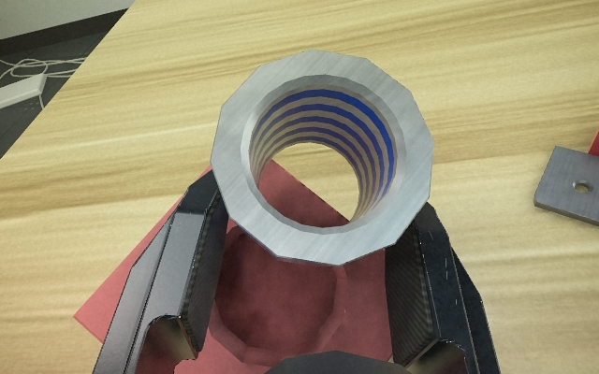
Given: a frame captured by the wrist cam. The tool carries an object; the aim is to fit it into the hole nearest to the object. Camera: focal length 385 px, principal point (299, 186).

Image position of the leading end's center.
(308, 191)

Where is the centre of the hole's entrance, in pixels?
(274, 288)

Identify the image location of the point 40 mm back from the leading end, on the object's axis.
(322, 156)

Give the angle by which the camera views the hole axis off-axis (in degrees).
3°

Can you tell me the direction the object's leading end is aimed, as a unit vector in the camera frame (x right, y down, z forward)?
[-0.05, 0.20, 0.98]

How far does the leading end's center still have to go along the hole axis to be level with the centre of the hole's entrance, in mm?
Hard to tell from nearly end-on: about 0 to 13 mm. A side view would settle it.

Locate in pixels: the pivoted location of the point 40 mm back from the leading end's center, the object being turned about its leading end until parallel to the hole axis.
(322, 154)

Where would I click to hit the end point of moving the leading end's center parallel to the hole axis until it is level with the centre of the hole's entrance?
(306, 197)

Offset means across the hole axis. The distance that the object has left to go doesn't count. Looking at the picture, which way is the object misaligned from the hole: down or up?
Up

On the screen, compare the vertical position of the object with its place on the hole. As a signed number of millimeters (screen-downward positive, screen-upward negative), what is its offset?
-30.6 mm

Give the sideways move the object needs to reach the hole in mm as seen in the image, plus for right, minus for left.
-10.7 mm

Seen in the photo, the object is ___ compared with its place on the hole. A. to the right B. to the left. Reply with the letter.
A

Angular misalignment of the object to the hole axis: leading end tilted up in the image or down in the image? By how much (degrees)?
0°
